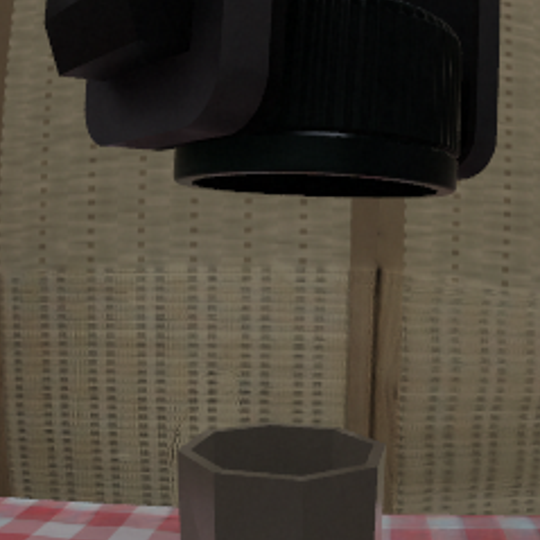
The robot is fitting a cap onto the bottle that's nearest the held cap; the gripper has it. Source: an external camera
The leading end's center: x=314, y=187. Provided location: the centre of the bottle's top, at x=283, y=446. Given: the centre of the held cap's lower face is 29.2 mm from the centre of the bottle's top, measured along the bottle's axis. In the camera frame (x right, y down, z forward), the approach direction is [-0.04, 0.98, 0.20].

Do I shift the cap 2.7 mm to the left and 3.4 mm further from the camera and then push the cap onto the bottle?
Yes. It's already straight, so go ahead.
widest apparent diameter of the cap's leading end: 283 px
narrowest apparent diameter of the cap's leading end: 25 px
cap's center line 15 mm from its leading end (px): x=321, y=51
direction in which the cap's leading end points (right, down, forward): [-0.05, 0.98, 0.21]
